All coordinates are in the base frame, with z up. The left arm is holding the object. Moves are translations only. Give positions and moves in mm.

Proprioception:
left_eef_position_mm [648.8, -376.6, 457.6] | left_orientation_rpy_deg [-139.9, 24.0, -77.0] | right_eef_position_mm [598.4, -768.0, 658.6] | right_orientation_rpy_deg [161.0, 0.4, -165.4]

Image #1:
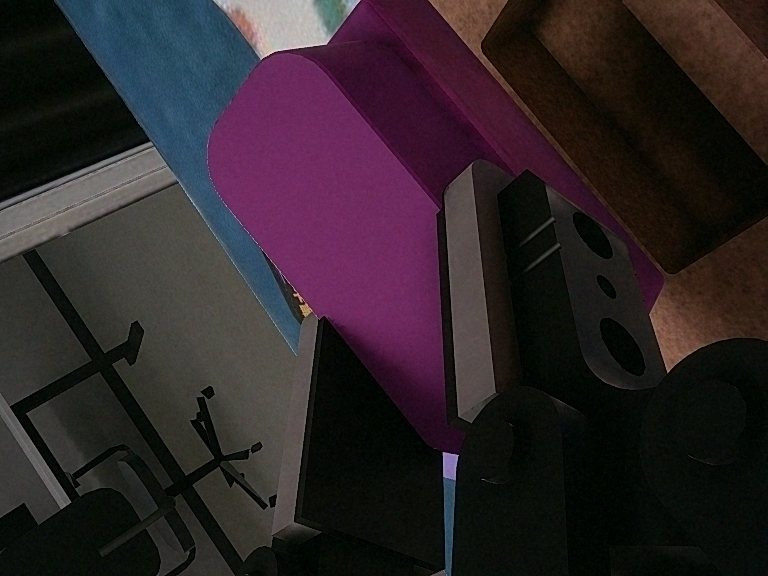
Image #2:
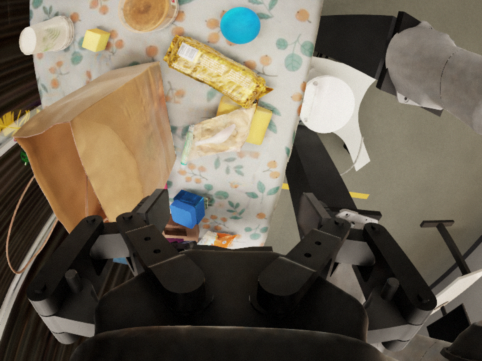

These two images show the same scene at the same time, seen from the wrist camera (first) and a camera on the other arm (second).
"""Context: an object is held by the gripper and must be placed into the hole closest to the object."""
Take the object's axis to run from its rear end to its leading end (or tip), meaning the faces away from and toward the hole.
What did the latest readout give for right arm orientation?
[161.0, 0.4, -165.4]
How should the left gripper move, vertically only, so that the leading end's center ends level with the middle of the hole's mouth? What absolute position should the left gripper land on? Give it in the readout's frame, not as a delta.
[648.8, -376.6, 423.1]
